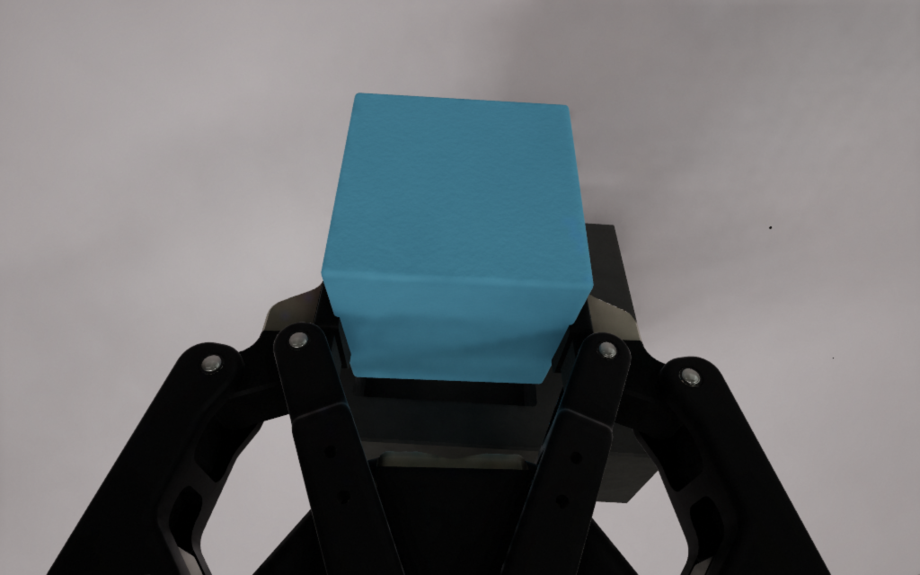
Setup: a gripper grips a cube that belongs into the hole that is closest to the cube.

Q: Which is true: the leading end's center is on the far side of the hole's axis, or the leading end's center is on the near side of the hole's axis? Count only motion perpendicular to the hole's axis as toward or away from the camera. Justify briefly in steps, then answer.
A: Leading end at [451, 299], hole at [449, 325]
Gap along the axis ≈ 20.4 mm
Pushed straight in, it lands at [448, 332]
Its miss has a component of 7.7 px to the near side
Scale that way ≈ 2.15 px/mm
Offset = 7.7 / 2.15 = 3.6 mm
Final answer: Near side

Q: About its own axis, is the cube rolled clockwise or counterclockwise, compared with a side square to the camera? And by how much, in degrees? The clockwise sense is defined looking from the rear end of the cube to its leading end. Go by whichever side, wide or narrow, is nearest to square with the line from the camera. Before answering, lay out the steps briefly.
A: Across its leading end, its midline runs from [364, 295] to [537, 302]
Square to the camera, that would run from [364, 291] to [537, 306]
So it's rolled about 2° counterclockwise
Final answer: 2° counterclockwise

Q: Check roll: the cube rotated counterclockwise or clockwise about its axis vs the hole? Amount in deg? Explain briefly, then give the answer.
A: Across its leading end, its midline runs from [364, 295] to [537, 302]
Matched to the hole, that would run from [364, 293] to [537, 304]
So it's rolled about 1° counterclockwise
Final answer: 1° counterclockwise

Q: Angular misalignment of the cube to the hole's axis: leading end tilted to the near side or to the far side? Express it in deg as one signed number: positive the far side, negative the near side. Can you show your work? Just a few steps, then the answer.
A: Leading end at [451, 299]
50 mm back along its center line: [459, 203]
If it were straight, that would be at [459, 183]
The difference has a component of 18.3 px to the near side
At about 2.4 px/mm, that's 18.3 / 2.4 = 7.6 mm
Its rear end leans asin(7.6 / 50) = 9° that way, so its leading end points to the far side
Final answer: 9

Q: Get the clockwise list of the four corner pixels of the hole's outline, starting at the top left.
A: [377, 258], [527, 268], [537, 406], [351, 395]

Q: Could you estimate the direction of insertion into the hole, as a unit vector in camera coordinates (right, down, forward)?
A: [-0.06, 0.64, 0.76]

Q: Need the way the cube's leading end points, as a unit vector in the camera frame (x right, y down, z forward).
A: [-0.06, 0.52, 0.85]
